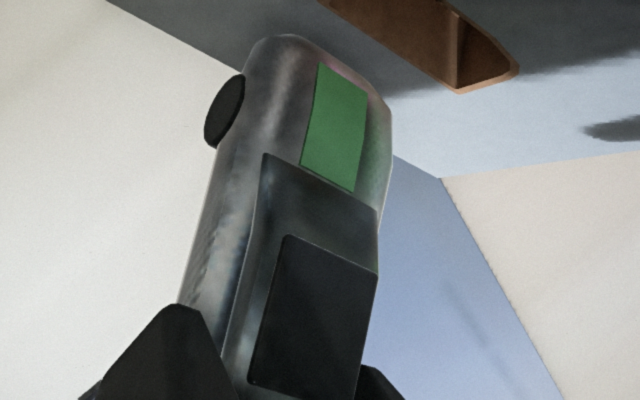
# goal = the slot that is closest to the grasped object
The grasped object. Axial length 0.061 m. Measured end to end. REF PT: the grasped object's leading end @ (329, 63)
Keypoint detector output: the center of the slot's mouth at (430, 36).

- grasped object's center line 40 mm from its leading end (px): (252, 371)
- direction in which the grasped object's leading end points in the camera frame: [0.22, -0.92, 0.33]
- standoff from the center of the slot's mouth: 4.8 mm
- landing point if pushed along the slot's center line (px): (337, 31)
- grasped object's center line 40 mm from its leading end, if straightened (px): (258, 374)
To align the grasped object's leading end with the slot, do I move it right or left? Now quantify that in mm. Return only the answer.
right, 11.8 mm
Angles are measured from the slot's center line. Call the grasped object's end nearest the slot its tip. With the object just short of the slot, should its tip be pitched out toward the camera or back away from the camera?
Out toward the camera
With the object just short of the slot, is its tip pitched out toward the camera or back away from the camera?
Back away from the camera
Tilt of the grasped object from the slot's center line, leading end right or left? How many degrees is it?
right, 1°
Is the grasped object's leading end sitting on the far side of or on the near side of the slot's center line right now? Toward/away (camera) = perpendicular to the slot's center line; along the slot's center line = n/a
far side
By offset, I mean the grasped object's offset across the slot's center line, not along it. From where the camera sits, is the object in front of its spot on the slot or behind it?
behind
